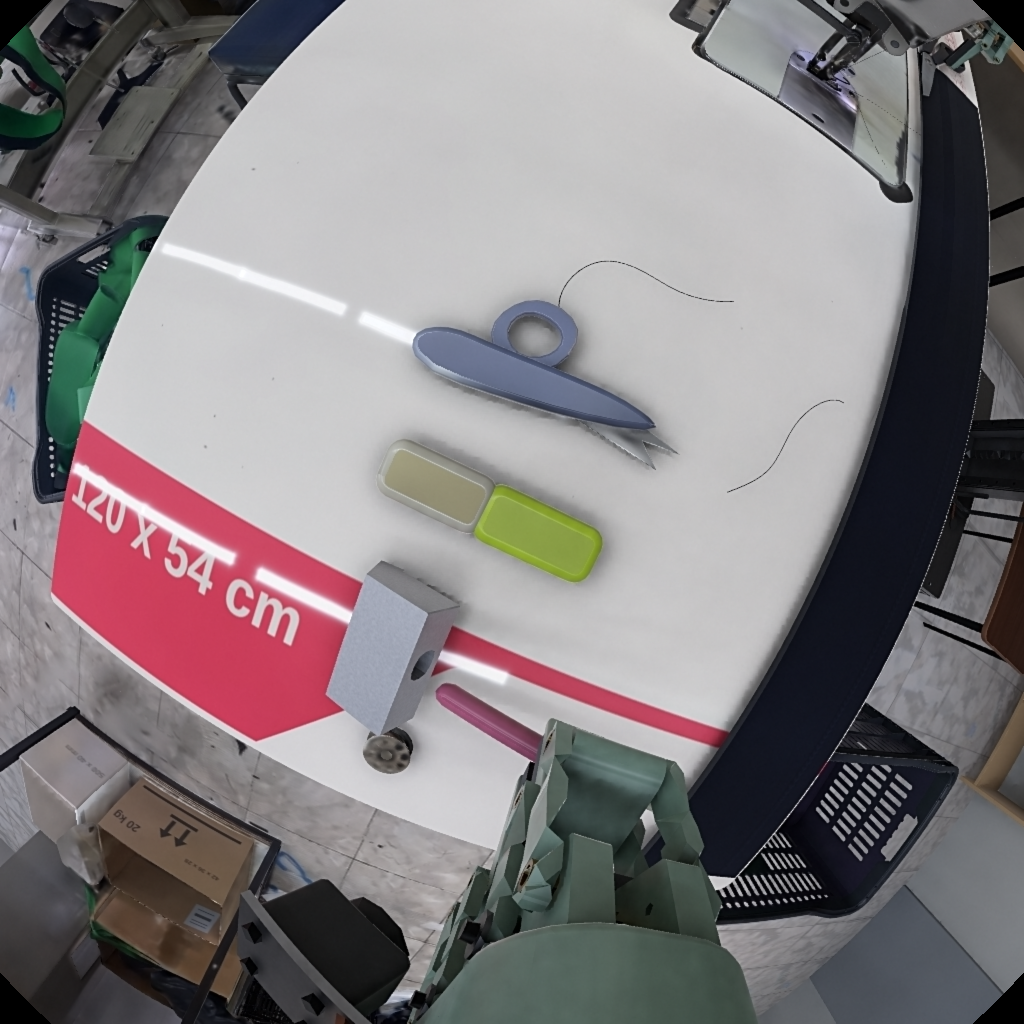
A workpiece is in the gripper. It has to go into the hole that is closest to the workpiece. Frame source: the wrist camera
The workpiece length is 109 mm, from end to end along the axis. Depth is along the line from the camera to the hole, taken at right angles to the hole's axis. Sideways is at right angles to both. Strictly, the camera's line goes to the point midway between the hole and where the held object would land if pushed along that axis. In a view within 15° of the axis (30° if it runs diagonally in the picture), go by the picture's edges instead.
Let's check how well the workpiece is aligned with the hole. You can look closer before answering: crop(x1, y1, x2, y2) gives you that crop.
crop(350, 630, 510, 790)
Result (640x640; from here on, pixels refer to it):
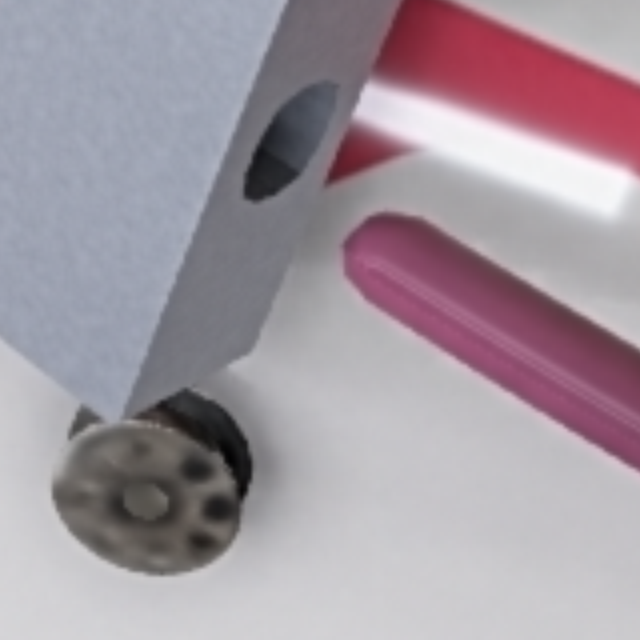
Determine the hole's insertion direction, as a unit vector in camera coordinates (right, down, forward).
[-0.84, -0.40, 0.36]
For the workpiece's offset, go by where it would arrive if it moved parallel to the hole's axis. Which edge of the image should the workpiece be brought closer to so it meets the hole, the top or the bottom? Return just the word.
top
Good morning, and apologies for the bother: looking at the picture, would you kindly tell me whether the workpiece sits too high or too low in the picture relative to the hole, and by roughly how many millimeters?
Too low, by 4 mm
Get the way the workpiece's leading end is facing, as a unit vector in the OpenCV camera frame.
[-0.82, -0.33, 0.46]
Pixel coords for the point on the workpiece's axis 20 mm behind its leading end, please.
[510, 330]
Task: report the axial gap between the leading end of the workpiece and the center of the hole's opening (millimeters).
13 mm
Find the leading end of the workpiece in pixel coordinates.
[356, 233]
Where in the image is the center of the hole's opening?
[291, 141]
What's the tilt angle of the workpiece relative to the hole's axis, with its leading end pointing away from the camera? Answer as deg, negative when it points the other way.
+7
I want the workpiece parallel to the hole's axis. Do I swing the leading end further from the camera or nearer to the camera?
Nearer
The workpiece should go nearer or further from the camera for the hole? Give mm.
Further, 5 mm.
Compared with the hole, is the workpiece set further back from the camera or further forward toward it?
Further forward
